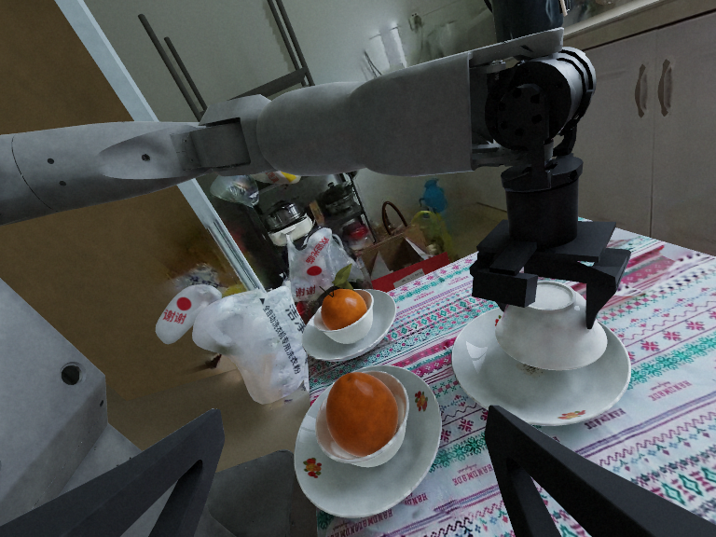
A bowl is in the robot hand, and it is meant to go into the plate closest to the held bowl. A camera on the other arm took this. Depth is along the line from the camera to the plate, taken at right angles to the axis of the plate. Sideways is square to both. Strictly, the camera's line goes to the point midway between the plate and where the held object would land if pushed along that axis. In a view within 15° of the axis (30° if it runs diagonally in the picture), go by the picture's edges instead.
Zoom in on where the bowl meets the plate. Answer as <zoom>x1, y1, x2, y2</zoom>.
<zoom>280, 127, 690, 537</zoom>
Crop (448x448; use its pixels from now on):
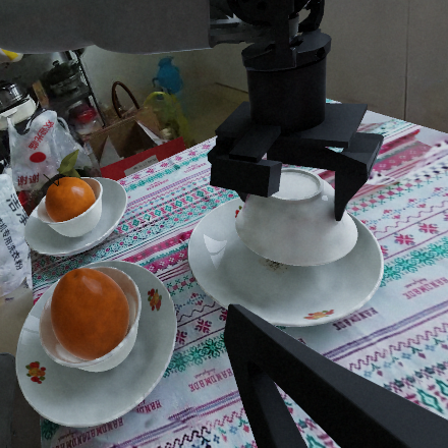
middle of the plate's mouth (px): (272, 245)
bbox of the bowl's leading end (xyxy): [235, 194, 357, 266]
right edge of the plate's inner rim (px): (376, 245)
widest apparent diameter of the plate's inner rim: 191 px
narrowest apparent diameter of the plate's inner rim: 128 px
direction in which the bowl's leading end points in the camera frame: [0.29, 0.85, 0.44]
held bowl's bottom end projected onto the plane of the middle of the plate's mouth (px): (292, 230)

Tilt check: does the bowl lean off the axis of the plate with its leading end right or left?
left

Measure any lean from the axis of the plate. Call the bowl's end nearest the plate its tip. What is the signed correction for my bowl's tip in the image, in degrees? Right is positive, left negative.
4°

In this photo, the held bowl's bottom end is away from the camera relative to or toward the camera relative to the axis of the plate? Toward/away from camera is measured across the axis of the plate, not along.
away

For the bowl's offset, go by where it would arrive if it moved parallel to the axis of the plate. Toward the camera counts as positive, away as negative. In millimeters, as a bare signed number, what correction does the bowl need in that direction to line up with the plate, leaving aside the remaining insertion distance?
21.8

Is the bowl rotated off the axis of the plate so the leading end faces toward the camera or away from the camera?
toward

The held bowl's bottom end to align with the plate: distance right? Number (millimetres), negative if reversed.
-20.7

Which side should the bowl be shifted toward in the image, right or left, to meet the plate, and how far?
Left, 20.7 mm
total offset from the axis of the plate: 30.1 mm
